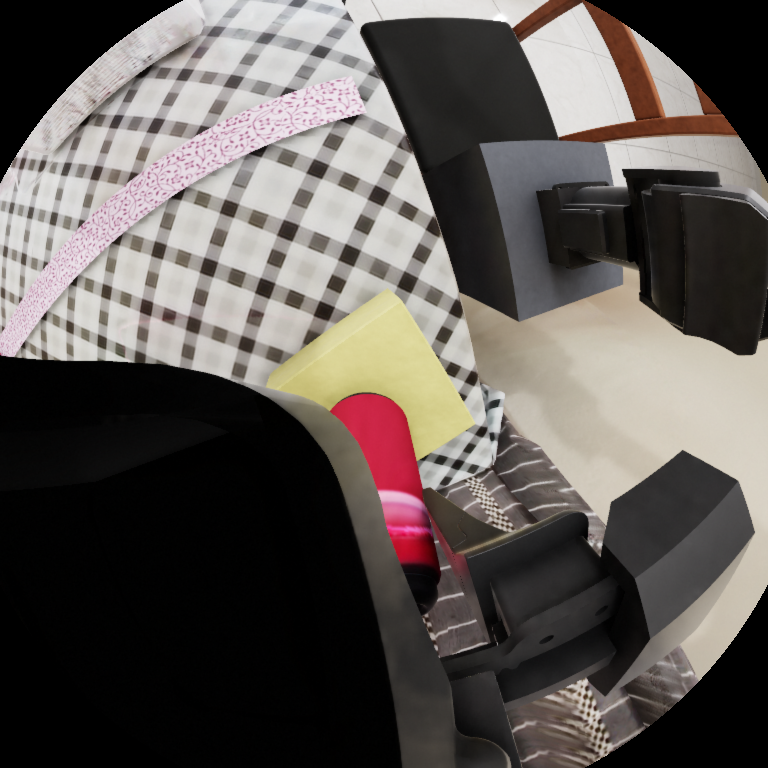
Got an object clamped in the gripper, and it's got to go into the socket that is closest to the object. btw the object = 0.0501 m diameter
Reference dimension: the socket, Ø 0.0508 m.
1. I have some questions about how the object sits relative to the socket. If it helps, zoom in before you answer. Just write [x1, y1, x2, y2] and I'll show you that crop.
[300, 330, 450, 480]
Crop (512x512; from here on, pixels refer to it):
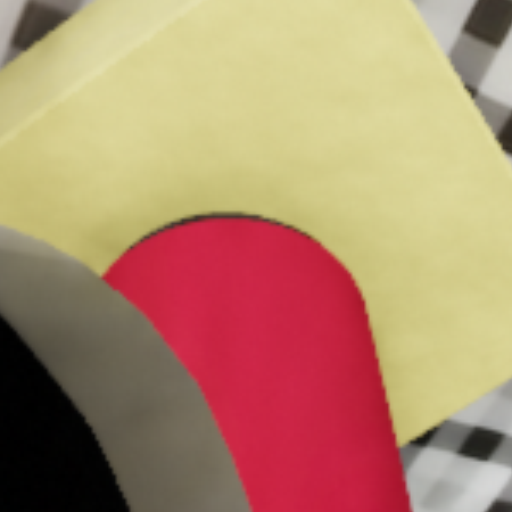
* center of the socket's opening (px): (222, 331)
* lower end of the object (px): (221, 318)
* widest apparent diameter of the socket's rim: 270 px
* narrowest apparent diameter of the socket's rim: 216 px
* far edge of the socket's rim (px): (243, 429)
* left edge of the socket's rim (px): (90, 358)
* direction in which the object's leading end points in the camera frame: [-0.12, -0.47, 0.87]
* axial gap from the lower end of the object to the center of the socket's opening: 6.8 mm
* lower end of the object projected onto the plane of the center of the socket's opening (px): (216, 296)
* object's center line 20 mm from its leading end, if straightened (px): (236, 388)
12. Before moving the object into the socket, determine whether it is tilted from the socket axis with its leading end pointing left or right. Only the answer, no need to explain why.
right
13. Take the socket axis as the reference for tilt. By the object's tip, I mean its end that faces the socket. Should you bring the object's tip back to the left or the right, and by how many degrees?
The left, 3.1°
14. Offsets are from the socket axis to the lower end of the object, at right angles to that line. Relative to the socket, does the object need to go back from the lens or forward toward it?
Back from the lens, 8.0 mm.
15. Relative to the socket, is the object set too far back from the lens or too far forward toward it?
Too far forward toward the lens, 8.0 mm.
